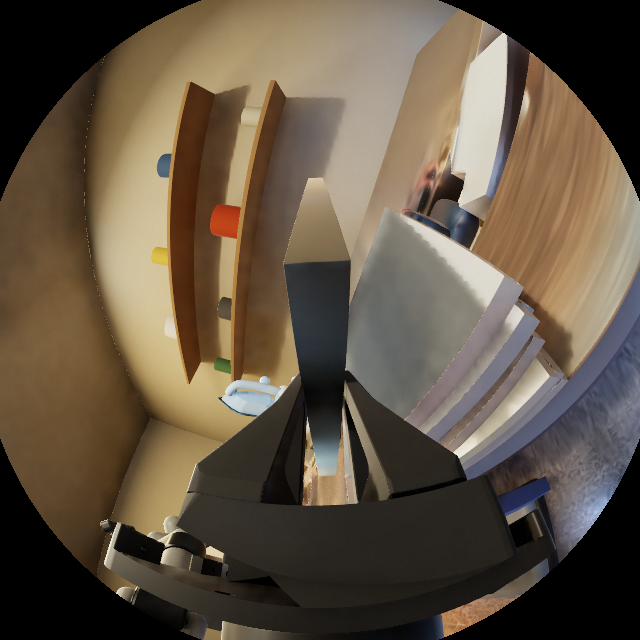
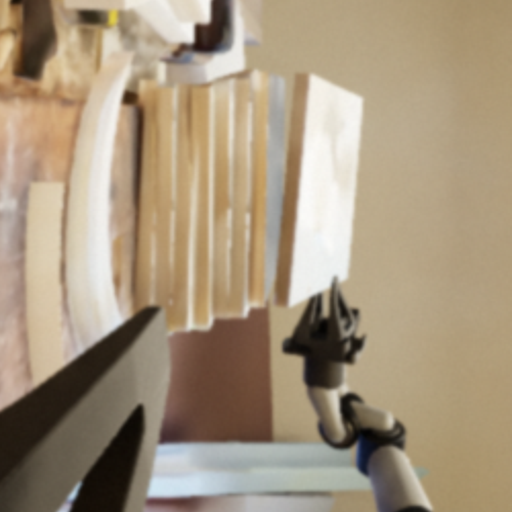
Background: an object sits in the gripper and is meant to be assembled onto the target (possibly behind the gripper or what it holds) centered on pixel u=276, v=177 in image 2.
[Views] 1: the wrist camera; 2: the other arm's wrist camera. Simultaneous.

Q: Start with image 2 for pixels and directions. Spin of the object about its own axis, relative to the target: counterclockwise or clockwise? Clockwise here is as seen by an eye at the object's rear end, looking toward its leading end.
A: Clockwise
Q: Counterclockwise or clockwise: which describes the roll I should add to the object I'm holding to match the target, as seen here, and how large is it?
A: Counterclockwise, 6.1°.
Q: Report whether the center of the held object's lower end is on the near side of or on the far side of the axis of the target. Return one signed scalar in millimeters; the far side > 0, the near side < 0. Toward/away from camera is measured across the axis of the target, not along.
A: 8.6
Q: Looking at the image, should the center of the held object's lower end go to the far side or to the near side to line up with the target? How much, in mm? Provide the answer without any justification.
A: Near side, 8.6 mm
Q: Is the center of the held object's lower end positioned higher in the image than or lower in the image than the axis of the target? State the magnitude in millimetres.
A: Lower, 11.0 mm
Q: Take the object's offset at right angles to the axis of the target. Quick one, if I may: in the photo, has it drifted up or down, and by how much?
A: Down, 11.0 mm
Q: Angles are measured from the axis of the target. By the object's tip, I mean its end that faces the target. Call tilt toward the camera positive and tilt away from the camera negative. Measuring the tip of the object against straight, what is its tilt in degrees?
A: -16.4°
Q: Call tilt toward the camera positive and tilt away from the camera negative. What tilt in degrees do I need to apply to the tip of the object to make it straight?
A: +16.4°
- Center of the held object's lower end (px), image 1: [330, 313]
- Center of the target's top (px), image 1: [373, 323]
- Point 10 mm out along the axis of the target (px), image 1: [365, 321]
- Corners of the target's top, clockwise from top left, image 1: [384, 206], [504, 274], [344, 478], [337, 335]
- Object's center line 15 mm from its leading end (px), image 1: [315, 313]
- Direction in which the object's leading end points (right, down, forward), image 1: [1.00, -0.04, -0.01]
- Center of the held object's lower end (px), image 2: [317, 186]
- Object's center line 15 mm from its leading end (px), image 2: [328, 187]
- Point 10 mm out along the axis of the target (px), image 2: [284, 177]
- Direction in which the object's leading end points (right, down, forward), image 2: [-0.96, -0.06, 0.28]
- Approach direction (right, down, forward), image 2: [-1.00, -0.02, -0.01]
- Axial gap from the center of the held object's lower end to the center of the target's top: 52.9 mm
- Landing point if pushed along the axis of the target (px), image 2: [276, 185]
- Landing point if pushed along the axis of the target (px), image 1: [377, 324]
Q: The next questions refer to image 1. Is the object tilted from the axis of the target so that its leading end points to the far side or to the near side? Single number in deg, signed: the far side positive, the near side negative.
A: -6.8
